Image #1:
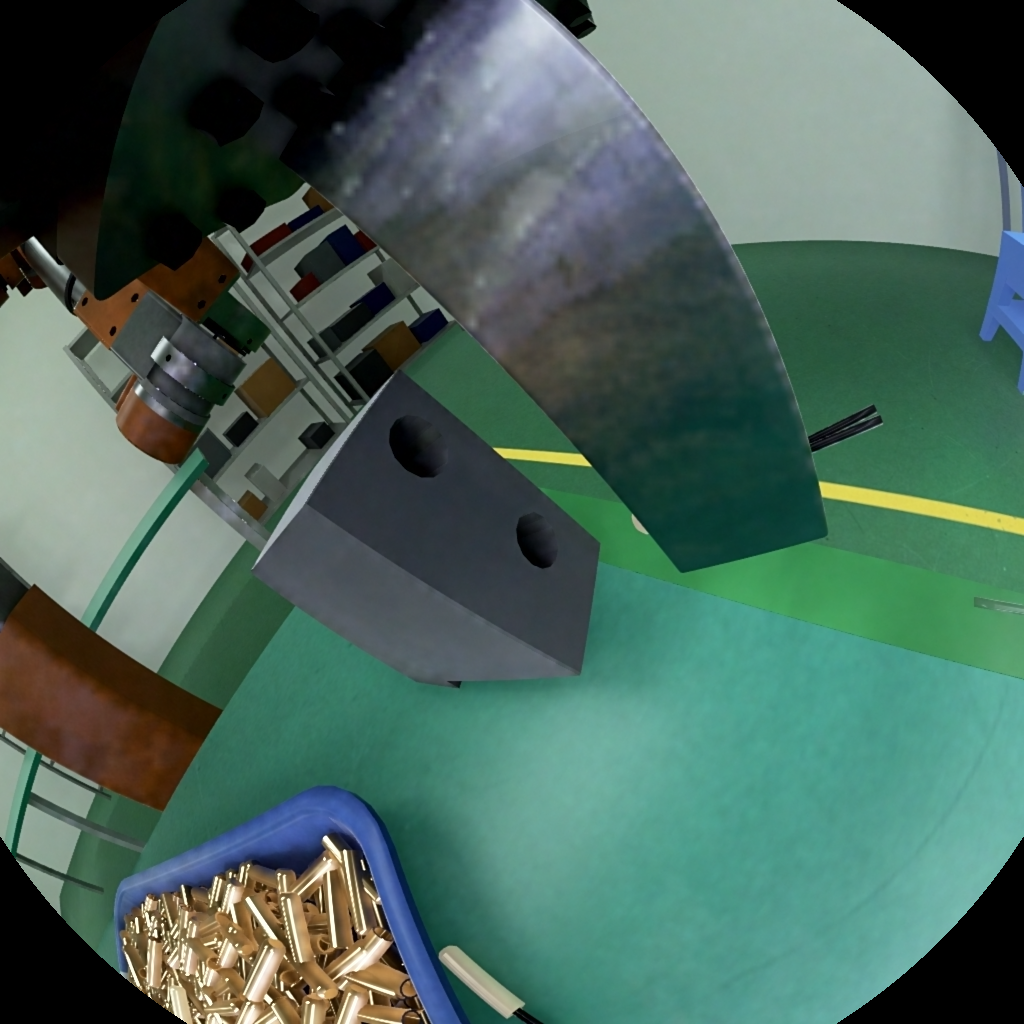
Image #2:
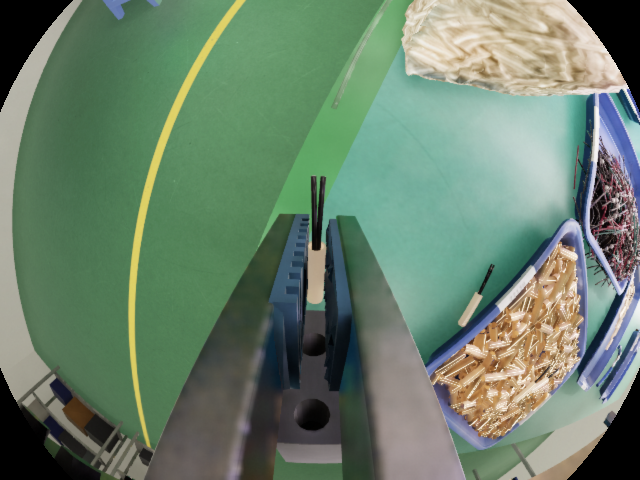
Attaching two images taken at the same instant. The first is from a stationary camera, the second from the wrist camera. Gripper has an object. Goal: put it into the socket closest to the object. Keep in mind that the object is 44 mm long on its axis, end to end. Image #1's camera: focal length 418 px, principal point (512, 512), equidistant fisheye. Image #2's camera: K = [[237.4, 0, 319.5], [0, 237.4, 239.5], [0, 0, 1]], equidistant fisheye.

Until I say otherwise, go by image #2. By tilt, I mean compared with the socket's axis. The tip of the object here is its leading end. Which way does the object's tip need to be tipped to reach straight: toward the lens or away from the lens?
Toward the lens, by 4.5°.
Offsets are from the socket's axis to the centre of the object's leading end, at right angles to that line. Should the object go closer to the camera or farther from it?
Closer
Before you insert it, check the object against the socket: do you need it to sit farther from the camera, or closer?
Closer
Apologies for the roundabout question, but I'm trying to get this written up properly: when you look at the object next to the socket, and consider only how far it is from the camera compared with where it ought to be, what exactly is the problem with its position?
It's too far from the camera
